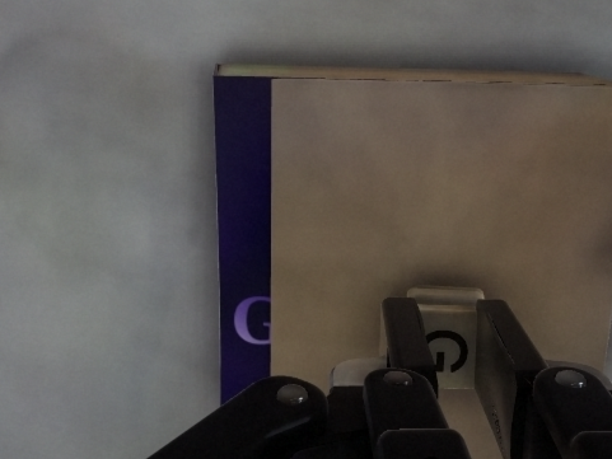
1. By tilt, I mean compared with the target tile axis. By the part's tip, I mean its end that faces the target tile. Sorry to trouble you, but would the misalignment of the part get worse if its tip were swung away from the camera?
Yes

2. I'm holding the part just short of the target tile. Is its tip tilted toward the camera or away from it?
Away from the camera.

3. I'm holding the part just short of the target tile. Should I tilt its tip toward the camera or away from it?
Toward the camera.

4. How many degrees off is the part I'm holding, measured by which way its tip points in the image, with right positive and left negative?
-5°

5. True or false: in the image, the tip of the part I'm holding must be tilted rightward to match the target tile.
True

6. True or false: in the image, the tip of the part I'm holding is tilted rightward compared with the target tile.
False

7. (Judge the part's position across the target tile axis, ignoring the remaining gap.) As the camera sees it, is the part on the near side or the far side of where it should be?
the near side

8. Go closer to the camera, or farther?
Farther.

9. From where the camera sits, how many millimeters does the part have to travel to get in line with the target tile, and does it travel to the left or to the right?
2.1 mm, to the right

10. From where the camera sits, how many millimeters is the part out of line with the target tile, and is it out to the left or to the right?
2.1 mm, to the left

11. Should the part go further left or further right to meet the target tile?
right
